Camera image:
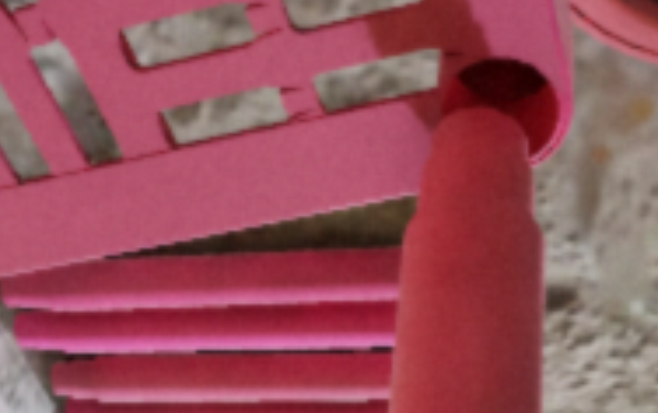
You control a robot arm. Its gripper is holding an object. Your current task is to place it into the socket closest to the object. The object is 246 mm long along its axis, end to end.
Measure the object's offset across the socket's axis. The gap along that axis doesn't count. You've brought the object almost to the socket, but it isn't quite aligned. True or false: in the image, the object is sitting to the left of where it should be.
True
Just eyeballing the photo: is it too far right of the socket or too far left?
It's too far left.
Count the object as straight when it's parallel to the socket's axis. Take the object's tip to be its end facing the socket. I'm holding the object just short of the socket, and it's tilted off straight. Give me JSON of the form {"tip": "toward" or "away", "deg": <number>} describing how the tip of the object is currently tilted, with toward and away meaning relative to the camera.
{"tip": "toward", "deg": 8.5}
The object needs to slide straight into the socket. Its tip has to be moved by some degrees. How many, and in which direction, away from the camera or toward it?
8.5 degrees, away from the camera.
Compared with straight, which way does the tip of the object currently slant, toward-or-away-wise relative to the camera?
Toward the camera
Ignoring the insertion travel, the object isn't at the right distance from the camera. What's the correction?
Bring it closer to the camera.
